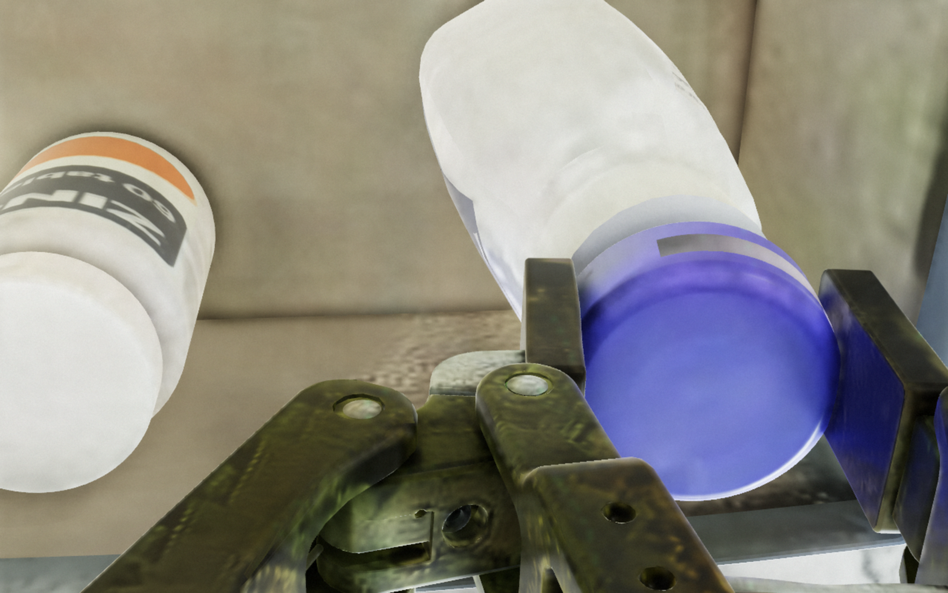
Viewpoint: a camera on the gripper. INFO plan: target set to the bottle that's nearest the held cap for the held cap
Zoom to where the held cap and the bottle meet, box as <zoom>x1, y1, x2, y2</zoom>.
<zoom>450, 10, 870, 430</zoom>
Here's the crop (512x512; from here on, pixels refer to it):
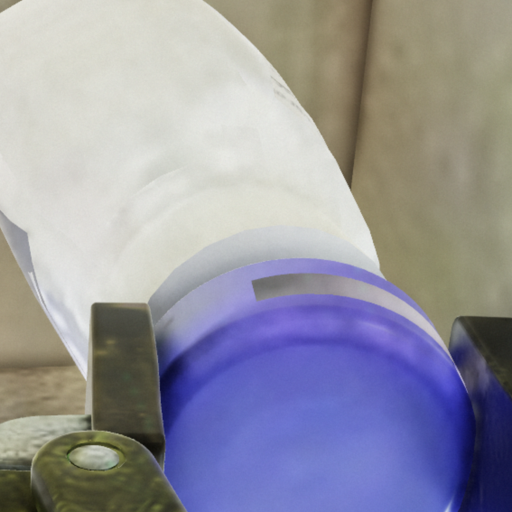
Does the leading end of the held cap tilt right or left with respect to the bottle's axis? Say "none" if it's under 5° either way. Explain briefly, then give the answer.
Leading end at x=286, y=398
10 mm back along its center line: x=297, y=438
If it were straight, that would be at x=311, y=433
The difference has a component of 12.8 px left
At about 8.12 px/mm, that's 12.8 / 8.12 = 1.6 mm
Its tail end leans asin(1.6 / 10) = 9° that way, so its leading end points right
So: right
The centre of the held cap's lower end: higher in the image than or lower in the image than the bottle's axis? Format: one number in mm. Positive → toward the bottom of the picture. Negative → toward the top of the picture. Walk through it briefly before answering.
Leading end at x=286, y=398, bottle at x=267, y=358
Gap along the axis ≈ 5.9 mm
Pushed straight on, it lands at x=272, y=379
Its miss has a component of 21.2 px toward the bottom of the picture
Scale that way ≈ 7.08 px/mm
Offset = 21.2 / 7.08 = 3.0 mm
So: +3.0
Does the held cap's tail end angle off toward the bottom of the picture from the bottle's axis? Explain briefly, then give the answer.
Leading end at x=286, y=398
10 mm back along its center line: x=297, y=438
If it were straight, that would be at x=311, y=433
The difference has a component of 5.3 px toward the bottom of the picture
At about 7.53 px/mm, that's 5.3 / 7.53 = 0.7 mm
Its tail end leans asin(0.7 / 10) = 4° that way, so its leading end points toward the top of the picture
So: yes
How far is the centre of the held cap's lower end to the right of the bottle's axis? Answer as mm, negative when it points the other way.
+0.9
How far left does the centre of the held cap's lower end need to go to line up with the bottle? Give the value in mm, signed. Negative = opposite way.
+0.9
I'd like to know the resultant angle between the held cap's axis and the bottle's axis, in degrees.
10°
